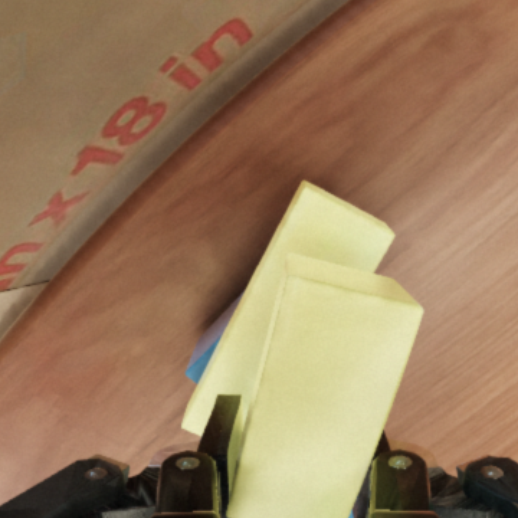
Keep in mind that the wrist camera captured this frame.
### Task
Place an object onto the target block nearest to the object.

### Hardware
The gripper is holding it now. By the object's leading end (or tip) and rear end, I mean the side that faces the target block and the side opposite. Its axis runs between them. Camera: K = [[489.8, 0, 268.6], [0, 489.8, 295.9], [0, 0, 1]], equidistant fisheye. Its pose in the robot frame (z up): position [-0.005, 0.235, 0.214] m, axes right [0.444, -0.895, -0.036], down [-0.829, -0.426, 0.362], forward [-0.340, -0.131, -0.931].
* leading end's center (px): (312, 374)
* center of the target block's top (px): (278, 342)
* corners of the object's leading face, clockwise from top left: (287, 251), (395, 278), (331, 475), (236, 455)
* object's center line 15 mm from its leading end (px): (314, 398)
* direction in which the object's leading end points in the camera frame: [0.04, -0.23, 0.97]
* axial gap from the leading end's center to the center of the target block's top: 20.1 mm
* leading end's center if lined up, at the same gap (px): (277, 376)
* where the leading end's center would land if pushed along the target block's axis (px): (309, 340)
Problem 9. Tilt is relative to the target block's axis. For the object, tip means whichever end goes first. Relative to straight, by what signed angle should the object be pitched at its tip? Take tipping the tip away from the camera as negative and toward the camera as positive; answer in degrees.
+8°
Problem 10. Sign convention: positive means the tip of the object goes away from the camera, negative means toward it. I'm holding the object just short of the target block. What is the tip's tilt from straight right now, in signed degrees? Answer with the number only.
8
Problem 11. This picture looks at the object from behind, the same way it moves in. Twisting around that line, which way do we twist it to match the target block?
Clockwise.
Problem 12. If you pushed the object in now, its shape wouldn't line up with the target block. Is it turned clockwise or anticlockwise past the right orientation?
It's turned anticlockwise past it.
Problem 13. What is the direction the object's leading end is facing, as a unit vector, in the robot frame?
[-0.12, -0.07, -0.99]
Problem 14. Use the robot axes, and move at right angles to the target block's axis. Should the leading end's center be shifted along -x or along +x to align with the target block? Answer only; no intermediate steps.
-x
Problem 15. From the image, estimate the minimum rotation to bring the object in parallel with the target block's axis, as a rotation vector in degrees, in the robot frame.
[4, -7, 0]
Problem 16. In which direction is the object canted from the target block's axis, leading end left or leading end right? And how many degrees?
0°
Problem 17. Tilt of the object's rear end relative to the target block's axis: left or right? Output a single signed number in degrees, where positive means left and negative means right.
0
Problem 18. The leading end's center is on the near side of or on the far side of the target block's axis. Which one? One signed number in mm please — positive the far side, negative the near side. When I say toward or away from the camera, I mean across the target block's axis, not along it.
-0.4
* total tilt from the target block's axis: 8°
